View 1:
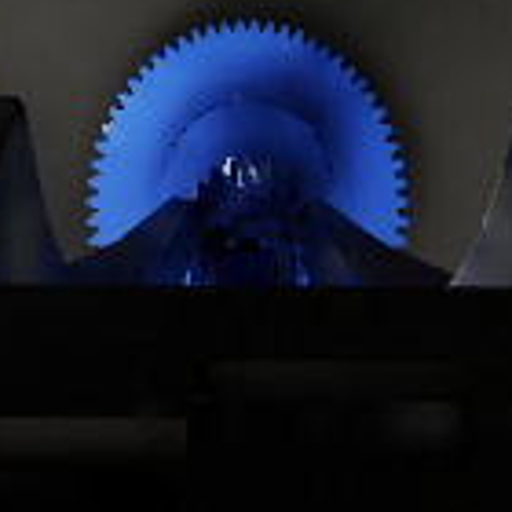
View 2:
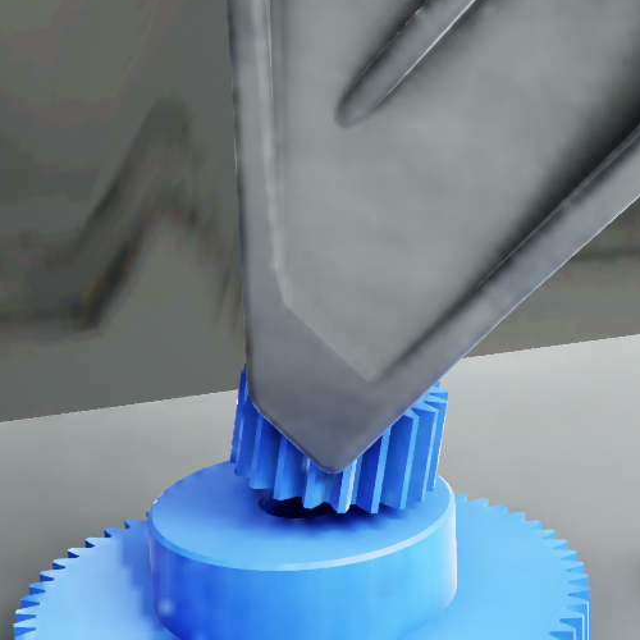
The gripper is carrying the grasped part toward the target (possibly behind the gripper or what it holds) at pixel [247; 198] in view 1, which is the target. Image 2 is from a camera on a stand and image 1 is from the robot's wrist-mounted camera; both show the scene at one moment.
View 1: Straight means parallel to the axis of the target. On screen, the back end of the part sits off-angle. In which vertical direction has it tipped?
Down

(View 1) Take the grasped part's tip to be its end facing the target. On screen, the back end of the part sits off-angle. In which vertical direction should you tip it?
Up

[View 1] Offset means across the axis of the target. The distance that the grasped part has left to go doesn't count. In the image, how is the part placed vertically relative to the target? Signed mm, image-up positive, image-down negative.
-3.7 mm

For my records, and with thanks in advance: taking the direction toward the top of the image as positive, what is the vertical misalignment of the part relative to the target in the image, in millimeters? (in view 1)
-3.7 mm
